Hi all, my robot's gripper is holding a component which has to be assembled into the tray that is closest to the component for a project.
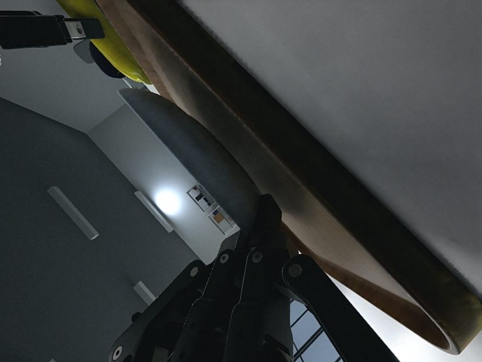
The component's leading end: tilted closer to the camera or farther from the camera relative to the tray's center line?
Farther

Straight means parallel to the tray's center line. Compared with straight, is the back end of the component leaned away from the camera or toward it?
Toward the camera

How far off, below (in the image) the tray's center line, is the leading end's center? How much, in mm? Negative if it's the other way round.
+0.3

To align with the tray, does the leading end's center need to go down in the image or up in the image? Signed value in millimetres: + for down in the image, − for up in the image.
-0.3

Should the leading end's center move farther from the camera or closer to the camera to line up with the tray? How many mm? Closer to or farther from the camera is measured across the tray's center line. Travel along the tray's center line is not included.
Hard to tell from this view: somewhere between 17.0 mm closer and 13.0 mm farther. A closer look or another angle would help.

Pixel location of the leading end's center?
(225, 164)

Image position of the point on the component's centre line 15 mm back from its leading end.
(214, 174)

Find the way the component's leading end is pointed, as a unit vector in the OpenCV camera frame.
[0.73, -0.67, 0.14]

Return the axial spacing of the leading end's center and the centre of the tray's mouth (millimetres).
5.0

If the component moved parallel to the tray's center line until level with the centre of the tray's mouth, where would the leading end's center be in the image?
(229, 160)

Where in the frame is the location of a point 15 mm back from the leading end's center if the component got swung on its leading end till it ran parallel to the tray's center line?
(213, 174)
